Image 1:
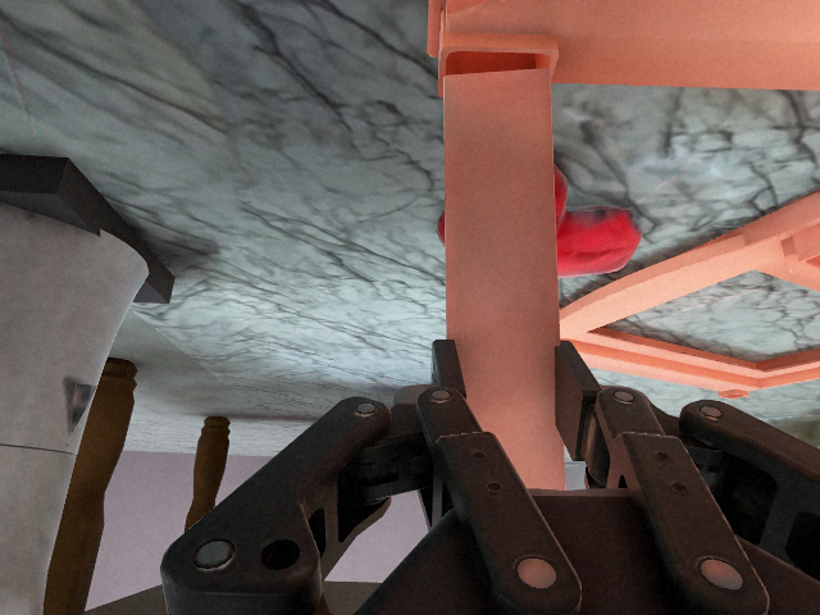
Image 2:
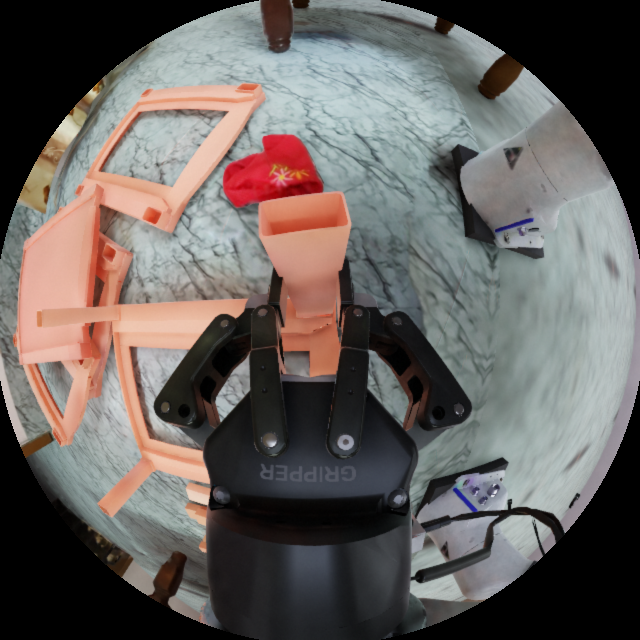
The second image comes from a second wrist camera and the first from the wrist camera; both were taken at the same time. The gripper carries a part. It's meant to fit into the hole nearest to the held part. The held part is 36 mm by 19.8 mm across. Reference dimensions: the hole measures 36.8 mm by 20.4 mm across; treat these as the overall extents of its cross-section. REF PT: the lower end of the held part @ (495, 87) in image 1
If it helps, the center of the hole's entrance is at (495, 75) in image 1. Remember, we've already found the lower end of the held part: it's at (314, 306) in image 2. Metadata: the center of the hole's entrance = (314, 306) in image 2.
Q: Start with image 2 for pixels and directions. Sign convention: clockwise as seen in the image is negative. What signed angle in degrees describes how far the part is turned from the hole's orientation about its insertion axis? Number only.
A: 7

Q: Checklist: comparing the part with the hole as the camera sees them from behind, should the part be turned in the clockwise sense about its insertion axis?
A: Yes

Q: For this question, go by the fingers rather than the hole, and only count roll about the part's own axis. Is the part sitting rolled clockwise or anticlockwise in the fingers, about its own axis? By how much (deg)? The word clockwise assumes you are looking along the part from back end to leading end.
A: anticlockwise, 8 deg

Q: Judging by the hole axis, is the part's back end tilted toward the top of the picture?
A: yes

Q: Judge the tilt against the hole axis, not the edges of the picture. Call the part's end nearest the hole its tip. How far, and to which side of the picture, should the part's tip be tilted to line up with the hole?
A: 2° to the left

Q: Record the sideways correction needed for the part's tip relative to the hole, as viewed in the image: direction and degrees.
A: Left, 2°
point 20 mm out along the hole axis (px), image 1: (497, 119)
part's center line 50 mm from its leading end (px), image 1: (498, 224)
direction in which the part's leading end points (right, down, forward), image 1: [0.00, -0.99, 0.12]
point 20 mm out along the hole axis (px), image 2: (314, 307)
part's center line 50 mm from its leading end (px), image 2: (313, 292)
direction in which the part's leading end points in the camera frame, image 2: [0.01, 0.18, 0.98]
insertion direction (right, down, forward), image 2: [-0.03, -0.07, 1.00]
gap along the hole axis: 5 mm
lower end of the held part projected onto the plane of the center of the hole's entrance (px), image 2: (314, 306)
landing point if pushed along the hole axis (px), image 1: (494, 75)
